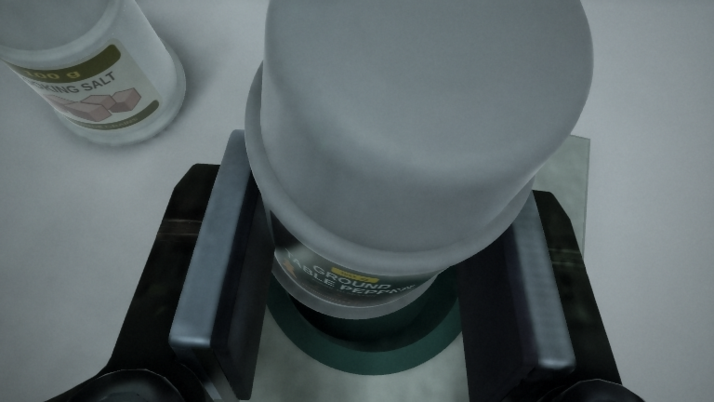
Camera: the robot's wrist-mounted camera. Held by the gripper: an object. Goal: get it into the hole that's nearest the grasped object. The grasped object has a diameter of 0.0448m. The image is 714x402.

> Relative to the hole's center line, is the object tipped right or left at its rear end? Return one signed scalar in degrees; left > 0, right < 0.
1

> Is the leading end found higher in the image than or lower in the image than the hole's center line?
higher

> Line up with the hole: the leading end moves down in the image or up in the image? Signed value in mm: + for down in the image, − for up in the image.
6

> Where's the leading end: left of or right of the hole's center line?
left

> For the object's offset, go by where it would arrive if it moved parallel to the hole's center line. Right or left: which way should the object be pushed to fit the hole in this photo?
It should be pushed to the right.

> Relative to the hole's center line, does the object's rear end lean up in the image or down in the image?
up

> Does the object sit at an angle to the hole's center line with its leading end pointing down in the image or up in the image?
down

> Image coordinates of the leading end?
(355, 220)

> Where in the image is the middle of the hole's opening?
(374, 251)

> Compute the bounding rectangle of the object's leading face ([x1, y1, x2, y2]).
[258, 133, 447, 318]

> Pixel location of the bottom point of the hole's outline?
(375, 352)

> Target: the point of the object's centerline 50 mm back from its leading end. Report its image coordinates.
(396, 119)

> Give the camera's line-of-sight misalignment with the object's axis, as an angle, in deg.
16°

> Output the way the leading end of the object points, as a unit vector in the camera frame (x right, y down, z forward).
[-0.11, 0.30, 0.95]

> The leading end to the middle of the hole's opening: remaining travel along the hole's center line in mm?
Can't tell exactly from nearly end-on: roughly 3 to 15 mm. A look from the side would help.

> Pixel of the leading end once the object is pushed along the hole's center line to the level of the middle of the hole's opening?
(350, 227)

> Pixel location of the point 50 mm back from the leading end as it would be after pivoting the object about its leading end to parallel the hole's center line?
(404, 152)
